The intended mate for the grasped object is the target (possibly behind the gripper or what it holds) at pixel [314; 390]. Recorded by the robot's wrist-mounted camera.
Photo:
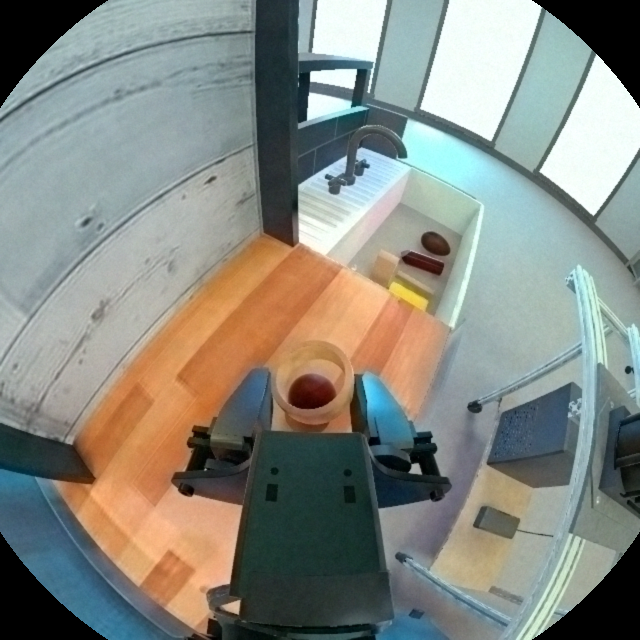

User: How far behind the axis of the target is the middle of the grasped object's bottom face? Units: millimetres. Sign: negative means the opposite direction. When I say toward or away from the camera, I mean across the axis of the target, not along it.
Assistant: -0.6

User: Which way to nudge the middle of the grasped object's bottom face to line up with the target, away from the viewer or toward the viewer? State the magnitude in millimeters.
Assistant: Away, 0.6 mm

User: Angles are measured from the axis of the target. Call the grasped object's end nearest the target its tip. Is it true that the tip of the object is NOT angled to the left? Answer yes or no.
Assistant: yes

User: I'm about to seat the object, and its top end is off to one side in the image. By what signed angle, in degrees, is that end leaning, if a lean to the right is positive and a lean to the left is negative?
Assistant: -17°
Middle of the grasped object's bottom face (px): (316, 387)
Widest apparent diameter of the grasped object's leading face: 77 px
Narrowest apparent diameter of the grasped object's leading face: 70 px
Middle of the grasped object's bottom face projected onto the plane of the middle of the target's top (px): (314, 392)
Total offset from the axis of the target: 0.8 mm
